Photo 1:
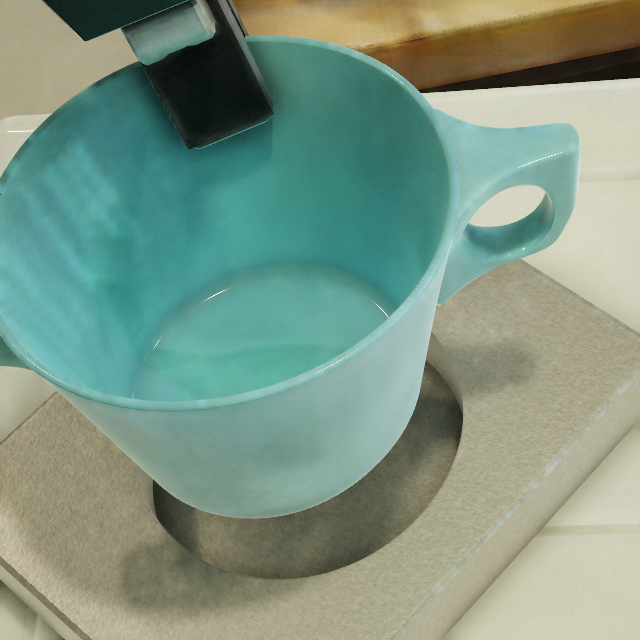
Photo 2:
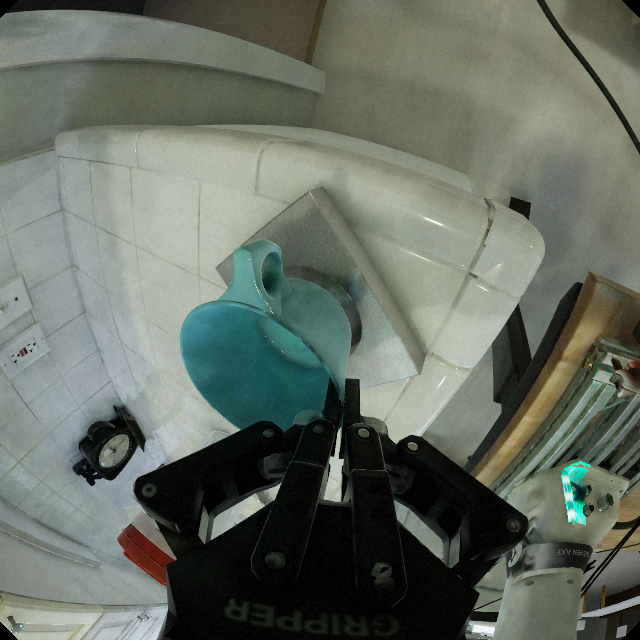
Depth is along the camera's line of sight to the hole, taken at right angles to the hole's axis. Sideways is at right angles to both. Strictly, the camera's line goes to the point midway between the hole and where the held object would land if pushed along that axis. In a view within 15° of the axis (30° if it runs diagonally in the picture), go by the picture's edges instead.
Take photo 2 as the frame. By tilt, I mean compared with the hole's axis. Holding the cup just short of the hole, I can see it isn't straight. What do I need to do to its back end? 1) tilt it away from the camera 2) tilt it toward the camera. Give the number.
1

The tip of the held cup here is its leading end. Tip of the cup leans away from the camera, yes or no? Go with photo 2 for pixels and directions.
Yes

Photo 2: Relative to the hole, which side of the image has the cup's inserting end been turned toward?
Left

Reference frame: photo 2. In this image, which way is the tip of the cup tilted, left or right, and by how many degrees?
Left, 3.2 degrees

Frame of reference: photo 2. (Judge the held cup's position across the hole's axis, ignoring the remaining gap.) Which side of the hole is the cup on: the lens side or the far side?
the lens side

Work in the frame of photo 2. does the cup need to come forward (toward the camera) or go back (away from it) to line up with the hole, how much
back, 3.4 mm

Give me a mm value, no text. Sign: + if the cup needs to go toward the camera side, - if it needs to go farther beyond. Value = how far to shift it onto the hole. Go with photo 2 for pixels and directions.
-3.4
